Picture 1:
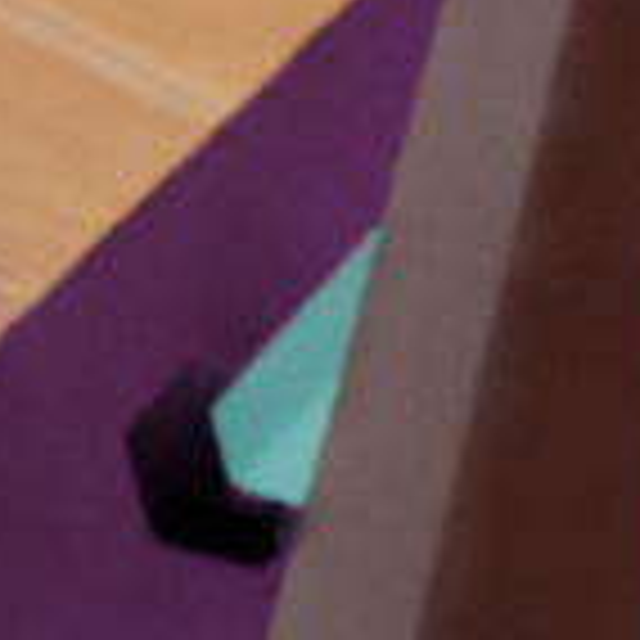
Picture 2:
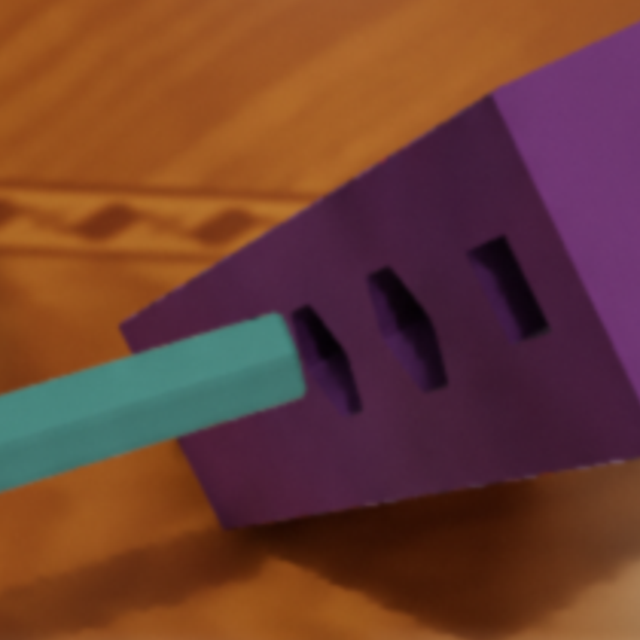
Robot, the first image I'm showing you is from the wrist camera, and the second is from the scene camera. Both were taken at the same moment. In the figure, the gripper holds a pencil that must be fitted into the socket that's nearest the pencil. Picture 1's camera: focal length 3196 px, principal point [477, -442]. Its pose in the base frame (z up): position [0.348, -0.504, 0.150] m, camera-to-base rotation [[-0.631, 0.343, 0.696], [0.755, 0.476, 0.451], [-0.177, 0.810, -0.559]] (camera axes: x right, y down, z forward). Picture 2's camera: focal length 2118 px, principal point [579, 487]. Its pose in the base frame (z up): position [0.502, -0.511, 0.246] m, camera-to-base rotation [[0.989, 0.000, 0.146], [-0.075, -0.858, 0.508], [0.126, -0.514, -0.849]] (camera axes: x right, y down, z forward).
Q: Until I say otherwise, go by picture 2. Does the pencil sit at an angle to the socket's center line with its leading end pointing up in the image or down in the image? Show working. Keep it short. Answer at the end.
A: Leading end at [291, 354]
20 mm back along its center line: [71, 422]
If it were straight, that would be at [91, 455]
The difference has a component of 38.8 px up in the image
At about 11.72 px/mm, that's 38.8 / 11.72 = 3.3 mm
Its tail end leans asin(3.3 / 20) = 9° that way, so its leading end points down in the image
Final answer: Down
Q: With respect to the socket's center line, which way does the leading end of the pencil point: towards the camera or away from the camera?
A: Towards
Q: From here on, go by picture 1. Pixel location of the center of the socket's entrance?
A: [229, 462]
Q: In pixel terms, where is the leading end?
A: [279, 435]
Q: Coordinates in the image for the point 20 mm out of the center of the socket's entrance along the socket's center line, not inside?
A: [254, 353]
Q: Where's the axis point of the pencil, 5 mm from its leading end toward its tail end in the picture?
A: [306, 408]
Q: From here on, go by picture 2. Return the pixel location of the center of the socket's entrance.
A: [406, 330]
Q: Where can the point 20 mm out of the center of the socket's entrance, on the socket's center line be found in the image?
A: [216, 427]
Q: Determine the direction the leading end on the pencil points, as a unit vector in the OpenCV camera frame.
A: [0.92, -0.31, 0.25]
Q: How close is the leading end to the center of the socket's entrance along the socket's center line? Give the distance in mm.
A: 10.8 mm
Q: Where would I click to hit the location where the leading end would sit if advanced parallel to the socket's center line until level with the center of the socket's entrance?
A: [392, 303]
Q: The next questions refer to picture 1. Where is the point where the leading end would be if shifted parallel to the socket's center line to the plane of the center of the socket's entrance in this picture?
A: [264, 490]
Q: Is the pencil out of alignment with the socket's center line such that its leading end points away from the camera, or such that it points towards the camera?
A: Towards
